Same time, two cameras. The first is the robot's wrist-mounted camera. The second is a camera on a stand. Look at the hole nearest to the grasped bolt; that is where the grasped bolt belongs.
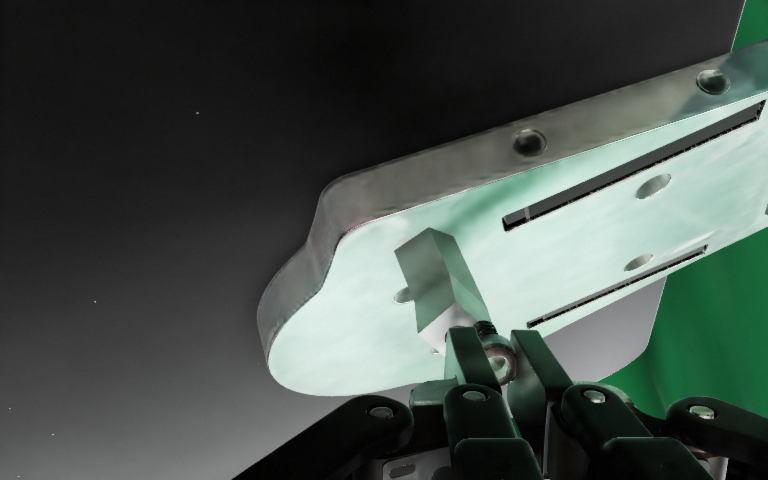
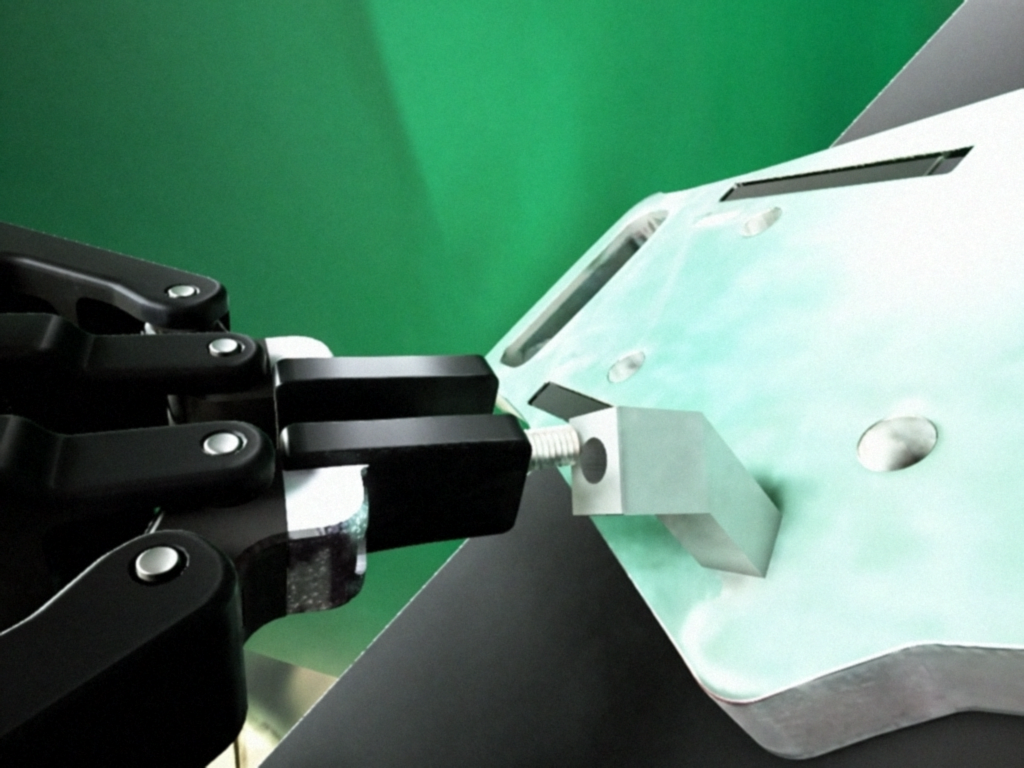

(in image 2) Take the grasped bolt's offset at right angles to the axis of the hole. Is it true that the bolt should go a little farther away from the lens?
No
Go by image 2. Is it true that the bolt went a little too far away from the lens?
Yes
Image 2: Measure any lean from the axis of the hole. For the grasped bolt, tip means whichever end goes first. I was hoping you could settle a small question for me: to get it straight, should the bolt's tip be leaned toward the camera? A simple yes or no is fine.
No
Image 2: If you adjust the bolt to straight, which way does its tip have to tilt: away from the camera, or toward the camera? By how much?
Away from the camera, 5 degrees
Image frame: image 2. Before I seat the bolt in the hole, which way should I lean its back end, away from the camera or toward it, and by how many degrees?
Toward the camera, by 5 degrees.
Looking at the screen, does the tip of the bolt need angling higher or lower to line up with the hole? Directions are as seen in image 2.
Lower
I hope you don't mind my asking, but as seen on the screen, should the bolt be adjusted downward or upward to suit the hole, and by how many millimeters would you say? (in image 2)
Downward, 2.7 mm
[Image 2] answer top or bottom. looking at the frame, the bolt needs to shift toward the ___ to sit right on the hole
bottom
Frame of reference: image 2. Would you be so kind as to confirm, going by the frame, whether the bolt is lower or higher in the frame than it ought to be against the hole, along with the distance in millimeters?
Higher, 2.7 mm
